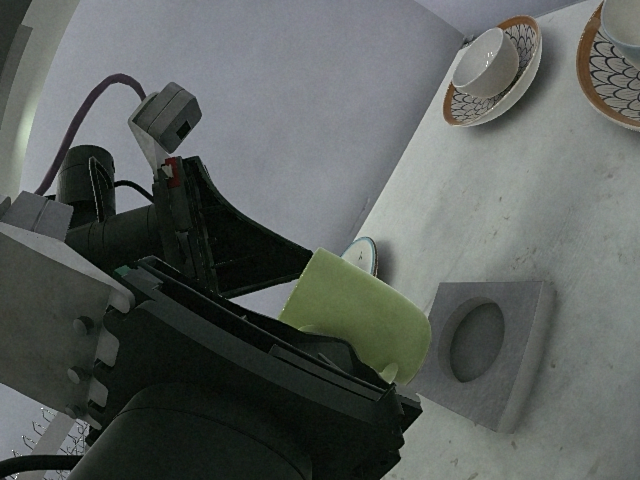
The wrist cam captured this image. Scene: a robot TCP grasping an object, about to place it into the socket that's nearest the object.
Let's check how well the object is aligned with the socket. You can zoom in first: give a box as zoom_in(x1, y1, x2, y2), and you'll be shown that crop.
zoom_in(230, 150, 560, 480)
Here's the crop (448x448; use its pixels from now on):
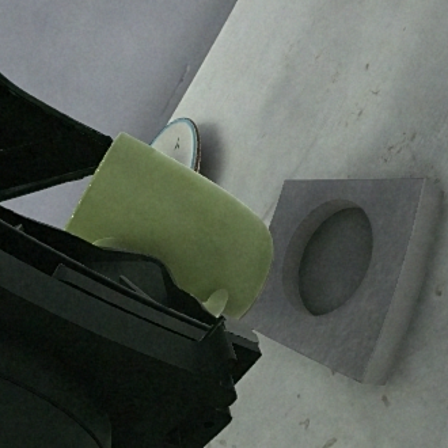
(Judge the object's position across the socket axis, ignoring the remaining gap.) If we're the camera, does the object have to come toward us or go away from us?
toward us
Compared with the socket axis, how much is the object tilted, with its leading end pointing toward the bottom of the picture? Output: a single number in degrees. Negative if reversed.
5.3
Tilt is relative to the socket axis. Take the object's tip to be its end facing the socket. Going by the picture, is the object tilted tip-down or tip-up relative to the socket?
tip-down
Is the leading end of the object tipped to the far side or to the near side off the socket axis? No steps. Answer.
Near side
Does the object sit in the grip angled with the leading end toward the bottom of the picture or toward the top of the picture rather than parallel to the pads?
Up
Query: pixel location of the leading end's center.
(246, 281)
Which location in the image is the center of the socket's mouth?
(324, 256)
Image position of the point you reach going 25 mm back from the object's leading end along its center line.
(208, 262)
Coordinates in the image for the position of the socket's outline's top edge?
(343, 199)
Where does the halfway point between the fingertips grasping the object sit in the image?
(125, 270)
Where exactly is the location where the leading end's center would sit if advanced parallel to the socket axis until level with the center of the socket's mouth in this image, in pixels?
(296, 297)
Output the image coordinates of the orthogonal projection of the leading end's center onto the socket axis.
(275, 235)
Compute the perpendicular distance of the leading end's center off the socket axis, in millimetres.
30.9
